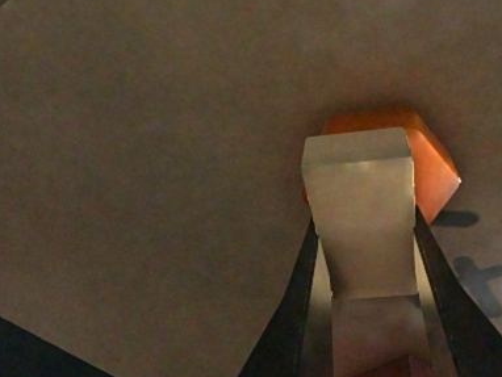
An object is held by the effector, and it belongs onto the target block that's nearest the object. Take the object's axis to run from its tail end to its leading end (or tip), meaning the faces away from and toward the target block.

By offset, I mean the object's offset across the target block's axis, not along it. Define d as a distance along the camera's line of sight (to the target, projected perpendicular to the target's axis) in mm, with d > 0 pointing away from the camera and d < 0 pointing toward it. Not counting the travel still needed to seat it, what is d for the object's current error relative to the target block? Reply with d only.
2
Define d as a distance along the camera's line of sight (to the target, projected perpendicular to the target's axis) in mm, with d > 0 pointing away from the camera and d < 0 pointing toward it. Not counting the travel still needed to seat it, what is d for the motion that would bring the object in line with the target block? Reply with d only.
-2
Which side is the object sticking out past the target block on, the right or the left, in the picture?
left
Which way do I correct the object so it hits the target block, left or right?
right
